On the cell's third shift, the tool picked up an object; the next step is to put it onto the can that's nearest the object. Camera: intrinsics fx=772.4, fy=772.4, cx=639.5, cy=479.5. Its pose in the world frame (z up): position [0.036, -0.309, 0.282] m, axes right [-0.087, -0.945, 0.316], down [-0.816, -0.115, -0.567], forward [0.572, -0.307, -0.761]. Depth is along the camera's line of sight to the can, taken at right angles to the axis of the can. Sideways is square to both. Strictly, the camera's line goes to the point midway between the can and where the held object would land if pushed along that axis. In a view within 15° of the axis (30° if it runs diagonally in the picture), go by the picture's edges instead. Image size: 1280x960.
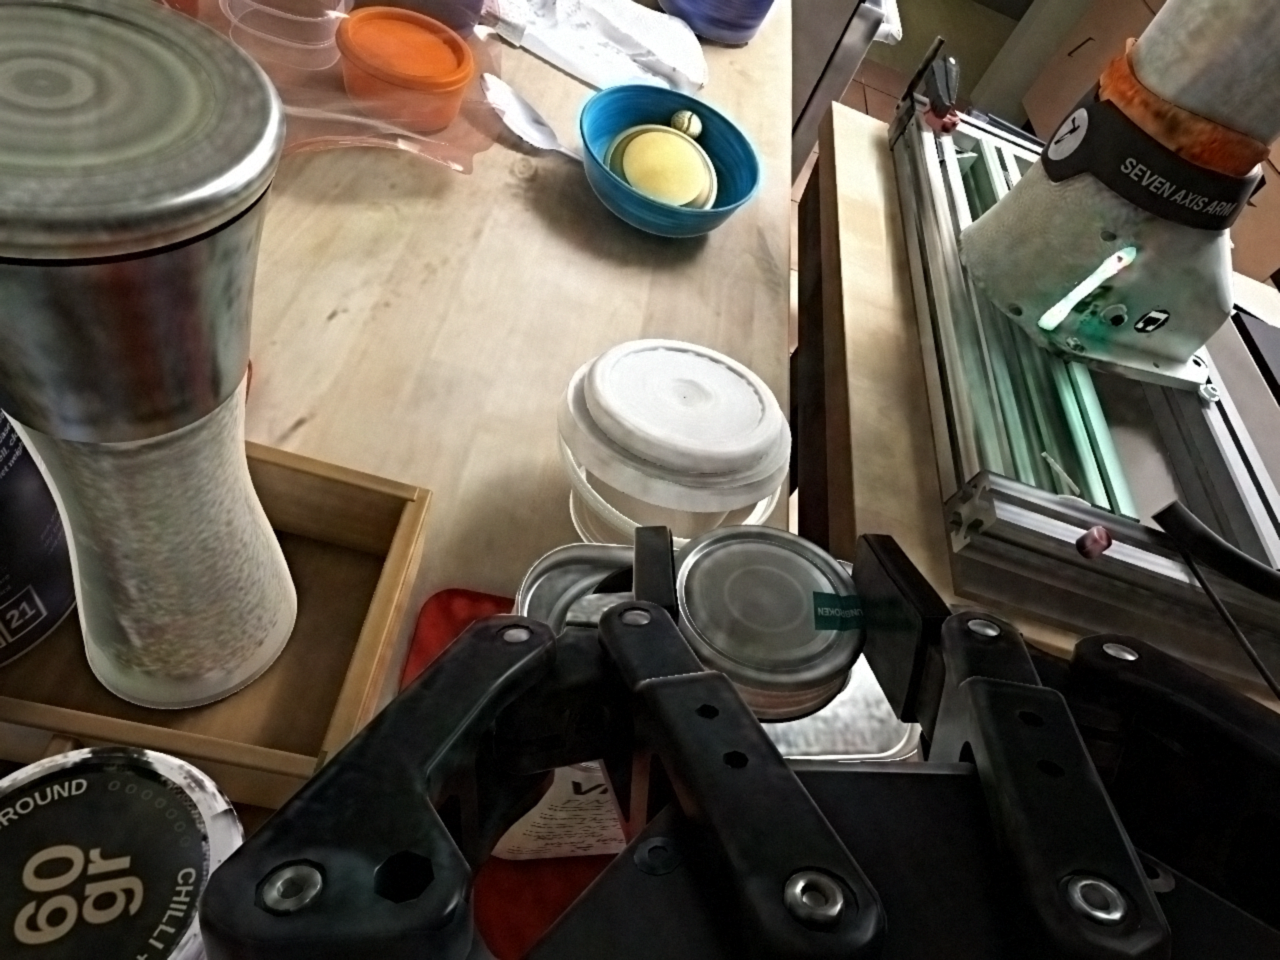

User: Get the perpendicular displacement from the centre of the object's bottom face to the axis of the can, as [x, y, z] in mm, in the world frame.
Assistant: [10.2, 12.5, 0.0]
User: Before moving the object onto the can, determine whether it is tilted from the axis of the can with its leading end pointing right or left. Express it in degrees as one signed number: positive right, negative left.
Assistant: 16
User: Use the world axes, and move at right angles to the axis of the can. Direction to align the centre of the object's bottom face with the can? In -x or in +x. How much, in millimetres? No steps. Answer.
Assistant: +x, 10.2 mm
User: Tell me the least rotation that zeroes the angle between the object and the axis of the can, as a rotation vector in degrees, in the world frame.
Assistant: [11, -12, 0]
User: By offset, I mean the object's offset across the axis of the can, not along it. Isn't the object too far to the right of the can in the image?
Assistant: Yes
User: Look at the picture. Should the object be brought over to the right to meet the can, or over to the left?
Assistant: left
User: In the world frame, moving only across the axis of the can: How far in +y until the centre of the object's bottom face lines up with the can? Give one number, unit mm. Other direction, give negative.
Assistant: 12.5
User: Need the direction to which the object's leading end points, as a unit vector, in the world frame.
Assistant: [-0.21, -0.19, -0.96]
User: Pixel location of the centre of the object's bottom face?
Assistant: (753,634)
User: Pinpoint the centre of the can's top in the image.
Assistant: (659,632)
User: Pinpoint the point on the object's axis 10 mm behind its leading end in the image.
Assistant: (762,605)
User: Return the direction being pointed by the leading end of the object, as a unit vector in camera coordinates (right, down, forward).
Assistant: [-0.10, 0.73, 0.67]
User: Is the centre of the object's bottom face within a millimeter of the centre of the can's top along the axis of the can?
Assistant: no
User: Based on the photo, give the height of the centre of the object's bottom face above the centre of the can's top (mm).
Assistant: 23.3 mm
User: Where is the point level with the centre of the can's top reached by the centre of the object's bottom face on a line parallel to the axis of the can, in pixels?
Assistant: (712,674)
